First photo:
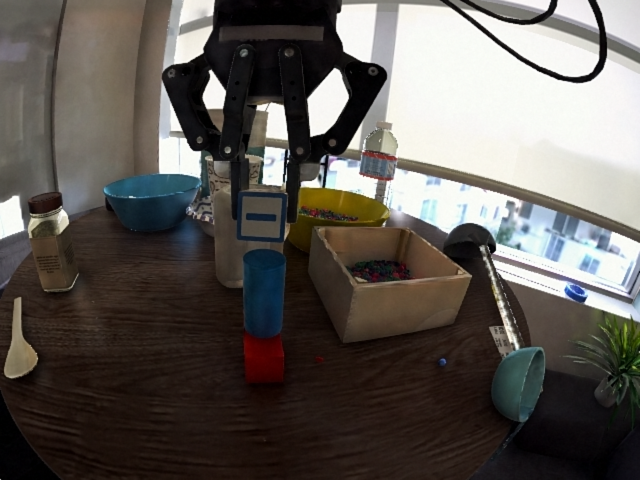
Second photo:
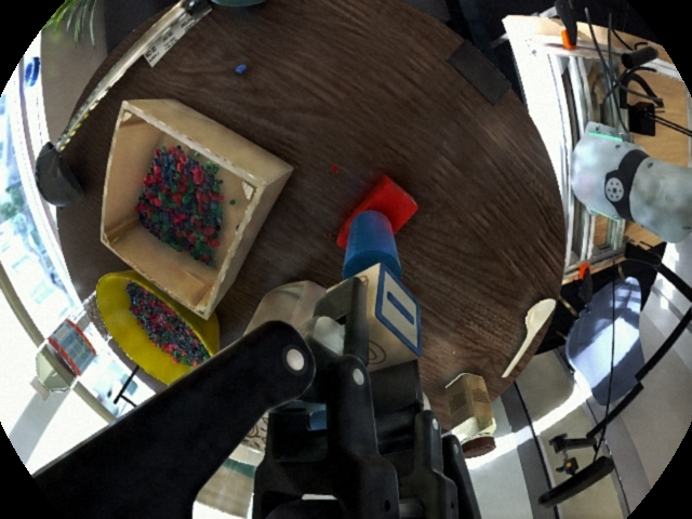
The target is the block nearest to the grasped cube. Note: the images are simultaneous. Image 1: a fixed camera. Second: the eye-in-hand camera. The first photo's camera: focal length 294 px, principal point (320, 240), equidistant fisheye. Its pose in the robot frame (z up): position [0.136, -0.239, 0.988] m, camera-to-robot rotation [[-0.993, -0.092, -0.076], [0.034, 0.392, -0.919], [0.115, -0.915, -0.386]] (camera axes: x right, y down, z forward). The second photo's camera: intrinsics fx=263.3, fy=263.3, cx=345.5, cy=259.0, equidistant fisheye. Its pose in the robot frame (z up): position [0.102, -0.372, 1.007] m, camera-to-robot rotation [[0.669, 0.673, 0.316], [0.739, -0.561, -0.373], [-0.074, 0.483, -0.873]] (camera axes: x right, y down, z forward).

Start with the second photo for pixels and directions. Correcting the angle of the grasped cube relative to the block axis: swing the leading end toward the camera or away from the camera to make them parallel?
away
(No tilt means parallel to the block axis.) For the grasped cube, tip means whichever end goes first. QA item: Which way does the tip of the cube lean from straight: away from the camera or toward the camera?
The tip leans 8.2° toward the camera.
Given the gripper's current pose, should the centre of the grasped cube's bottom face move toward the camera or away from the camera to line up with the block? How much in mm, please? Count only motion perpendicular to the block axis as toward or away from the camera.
toward, 0.6 mm
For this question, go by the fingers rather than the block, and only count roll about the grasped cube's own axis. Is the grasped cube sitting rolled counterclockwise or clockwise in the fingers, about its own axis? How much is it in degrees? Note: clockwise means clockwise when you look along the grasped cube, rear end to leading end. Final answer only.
clockwise, 0.4 degrees
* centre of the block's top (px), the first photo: (264, 257)
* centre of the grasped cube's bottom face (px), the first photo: (264, 236)
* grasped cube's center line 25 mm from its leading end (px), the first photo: (265, 197)
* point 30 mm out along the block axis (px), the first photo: (266, 215)
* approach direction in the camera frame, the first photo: [-0.11, 0.92, 0.39]
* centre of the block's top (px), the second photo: (372, 276)
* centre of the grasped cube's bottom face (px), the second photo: (372, 296)
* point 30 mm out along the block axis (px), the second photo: (372, 317)
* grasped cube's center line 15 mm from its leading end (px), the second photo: (369, 322)
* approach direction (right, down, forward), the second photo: [0.07, -0.48, 0.87]
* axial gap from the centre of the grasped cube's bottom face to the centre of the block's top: 15.4 mm
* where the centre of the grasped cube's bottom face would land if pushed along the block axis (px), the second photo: (372, 277)
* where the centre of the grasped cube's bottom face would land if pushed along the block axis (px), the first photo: (263, 257)
